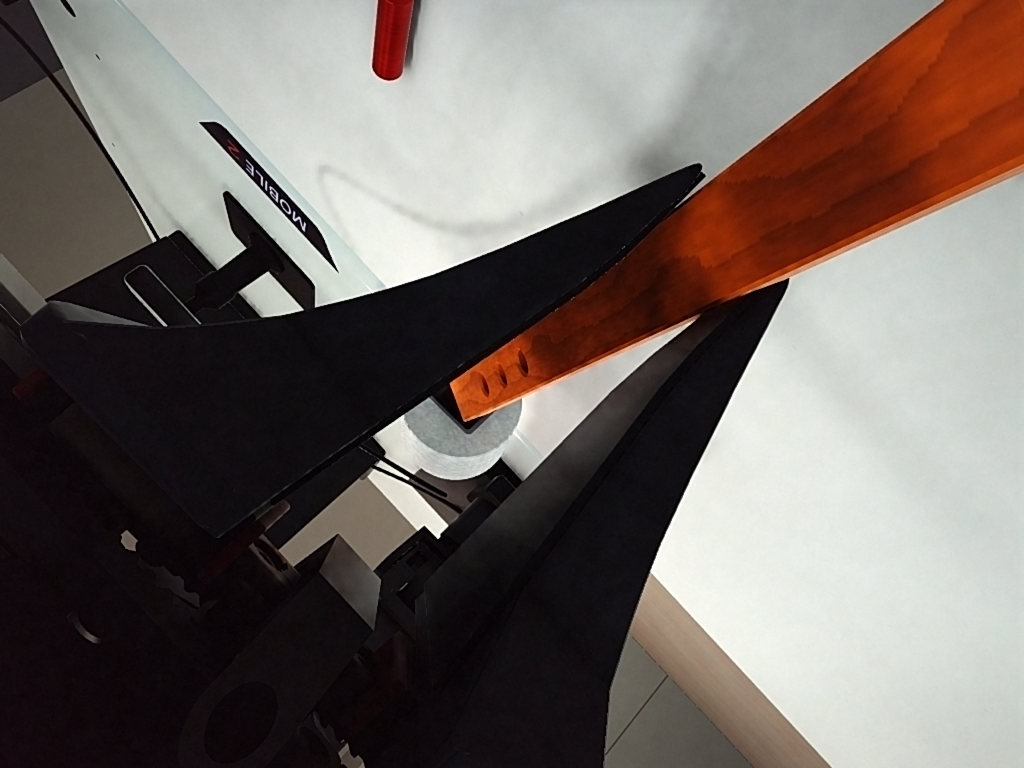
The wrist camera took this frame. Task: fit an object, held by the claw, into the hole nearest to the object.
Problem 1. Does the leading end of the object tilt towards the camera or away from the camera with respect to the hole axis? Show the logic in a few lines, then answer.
Leading end at (468, 397)
50 mm back along its center line: (504, 376)
If it were straight, that would be at (482, 345)
The difference has a component of 22.3 px towards the camera
At about 3.0 px/mm, that's 22.3 / 3.0 = 7.4 mm
Its tail end leans asin(7.4 / 50) = 9° that way, so its leading end points away from the camera
So: away
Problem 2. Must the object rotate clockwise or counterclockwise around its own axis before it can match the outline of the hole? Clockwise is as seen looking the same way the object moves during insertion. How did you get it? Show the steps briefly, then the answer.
Across its leading end, its midline runs from (461, 377) to (475, 418)
Matched to the hole, that would run from (453, 381) to (482, 413)
So it's rolled about 23° clockwise
So: counterclockwise
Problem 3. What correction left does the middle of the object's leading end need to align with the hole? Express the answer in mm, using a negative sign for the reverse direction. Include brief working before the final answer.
Leading end at (468, 397), hole at (462, 398)
Gap along the axis ≈ 8.3 mm
Pushed straight in, it lands at (466, 404)
Its miss has a component of 5.8 px right
Scale that way ≈ 2.61 px/mm
Offset = 5.8 / 2.61 = 2.2 mm
So: 2.2
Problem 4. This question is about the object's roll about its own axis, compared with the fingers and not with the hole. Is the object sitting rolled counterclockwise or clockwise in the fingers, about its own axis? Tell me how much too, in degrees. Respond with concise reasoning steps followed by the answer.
Across its leading end, its midline runs from (461, 377) to (475, 418)
Square in the fingers, that would run from (454, 381) to (482, 413)
So it's rolled about 22° clockwise
So: clockwise, 22°
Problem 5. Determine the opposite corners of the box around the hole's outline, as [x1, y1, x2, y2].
[428, 367, 495, 430]
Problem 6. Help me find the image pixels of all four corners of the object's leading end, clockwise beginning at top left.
(448, 382), (473, 373), (487, 413), (463, 422)
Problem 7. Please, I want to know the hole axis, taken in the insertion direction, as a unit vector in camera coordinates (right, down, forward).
[-0.14, 0.34, 0.93]
